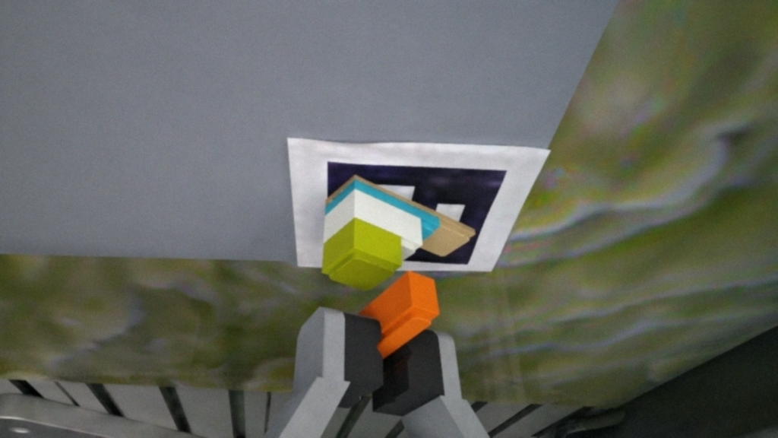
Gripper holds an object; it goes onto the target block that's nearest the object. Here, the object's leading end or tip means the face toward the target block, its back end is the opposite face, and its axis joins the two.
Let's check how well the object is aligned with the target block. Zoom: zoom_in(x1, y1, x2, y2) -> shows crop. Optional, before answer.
zoom_in(260, 200, 450, 390)
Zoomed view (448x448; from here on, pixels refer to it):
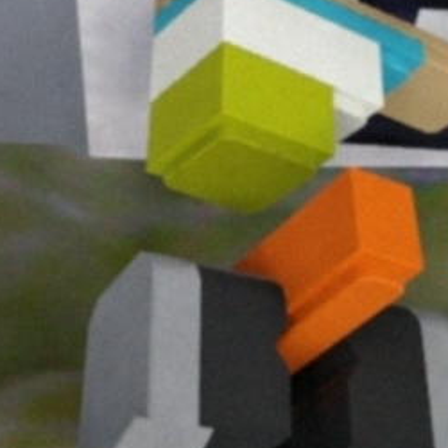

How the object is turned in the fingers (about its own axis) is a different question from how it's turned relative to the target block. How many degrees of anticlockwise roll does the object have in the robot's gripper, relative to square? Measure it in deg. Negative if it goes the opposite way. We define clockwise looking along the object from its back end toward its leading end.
-6

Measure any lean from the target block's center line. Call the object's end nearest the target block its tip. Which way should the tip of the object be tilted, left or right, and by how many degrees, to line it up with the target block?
Right, 3 degrees

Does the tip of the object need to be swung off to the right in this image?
Yes.

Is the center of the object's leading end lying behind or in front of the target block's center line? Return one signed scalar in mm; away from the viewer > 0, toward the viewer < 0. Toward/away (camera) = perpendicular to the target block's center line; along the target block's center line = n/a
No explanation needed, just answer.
-2

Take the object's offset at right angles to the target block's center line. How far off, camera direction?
2 mm too close to the camera.

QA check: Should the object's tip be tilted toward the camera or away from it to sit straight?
The tip should be tilted 5° toward the camera.

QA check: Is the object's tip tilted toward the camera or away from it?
The tip is tilted 5° away from the camera.
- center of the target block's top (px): (240, 178)
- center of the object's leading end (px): (291, 250)
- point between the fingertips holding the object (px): (273, 294)
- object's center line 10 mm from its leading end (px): (298, 334)
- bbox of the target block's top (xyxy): [155, 133, 325, 218]
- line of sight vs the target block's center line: 60 deg
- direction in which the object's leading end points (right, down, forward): [-0.07, -0.75, 0.65]
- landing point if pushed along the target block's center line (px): (290, 169)
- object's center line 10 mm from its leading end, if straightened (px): (293, 338)
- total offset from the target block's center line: 6 mm
